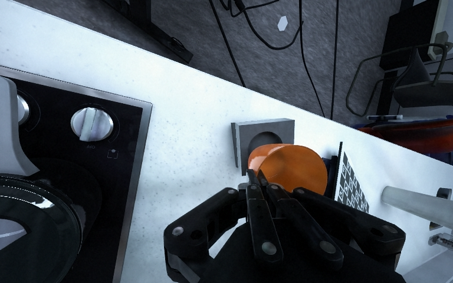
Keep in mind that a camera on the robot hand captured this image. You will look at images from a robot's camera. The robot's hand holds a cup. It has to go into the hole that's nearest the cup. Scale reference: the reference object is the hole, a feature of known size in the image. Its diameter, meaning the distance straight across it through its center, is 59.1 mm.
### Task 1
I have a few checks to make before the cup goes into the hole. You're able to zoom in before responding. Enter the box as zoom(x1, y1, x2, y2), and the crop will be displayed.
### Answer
zoom(220, 90, 340, 210)
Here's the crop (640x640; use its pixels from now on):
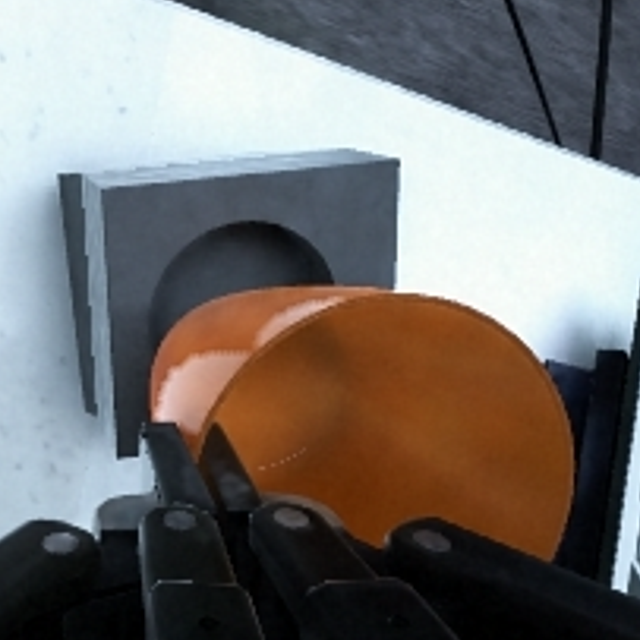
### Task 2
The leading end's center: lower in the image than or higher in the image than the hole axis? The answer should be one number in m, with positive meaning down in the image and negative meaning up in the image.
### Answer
0.0121
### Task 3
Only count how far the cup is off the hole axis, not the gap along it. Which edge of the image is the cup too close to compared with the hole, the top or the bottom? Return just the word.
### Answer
bottom
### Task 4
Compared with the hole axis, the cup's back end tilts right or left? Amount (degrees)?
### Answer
0°
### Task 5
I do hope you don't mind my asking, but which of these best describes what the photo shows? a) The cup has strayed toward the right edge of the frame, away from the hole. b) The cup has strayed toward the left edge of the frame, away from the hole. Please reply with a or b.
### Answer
b
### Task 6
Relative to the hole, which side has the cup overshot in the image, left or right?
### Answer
Left
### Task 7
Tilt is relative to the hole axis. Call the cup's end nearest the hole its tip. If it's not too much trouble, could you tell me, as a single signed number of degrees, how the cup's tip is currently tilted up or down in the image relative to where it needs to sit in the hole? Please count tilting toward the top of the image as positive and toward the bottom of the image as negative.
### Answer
-5°
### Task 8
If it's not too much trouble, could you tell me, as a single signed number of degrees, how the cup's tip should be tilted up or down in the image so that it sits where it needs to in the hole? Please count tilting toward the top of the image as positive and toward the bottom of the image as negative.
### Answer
+5°
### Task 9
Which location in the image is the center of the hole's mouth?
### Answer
(243, 317)
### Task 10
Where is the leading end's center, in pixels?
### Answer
(234, 380)
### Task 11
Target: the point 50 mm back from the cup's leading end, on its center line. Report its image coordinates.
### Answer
(314, 442)
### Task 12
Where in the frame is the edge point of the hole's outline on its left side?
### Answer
(148, 320)
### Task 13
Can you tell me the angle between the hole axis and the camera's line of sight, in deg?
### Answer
27°
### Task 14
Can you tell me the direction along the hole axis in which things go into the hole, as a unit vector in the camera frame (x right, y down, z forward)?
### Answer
[-0.12, -0.24, 0.96]
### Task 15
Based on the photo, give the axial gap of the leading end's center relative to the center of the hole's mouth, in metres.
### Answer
0.0197 m
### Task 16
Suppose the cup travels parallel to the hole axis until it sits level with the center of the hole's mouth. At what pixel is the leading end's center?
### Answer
(211, 356)
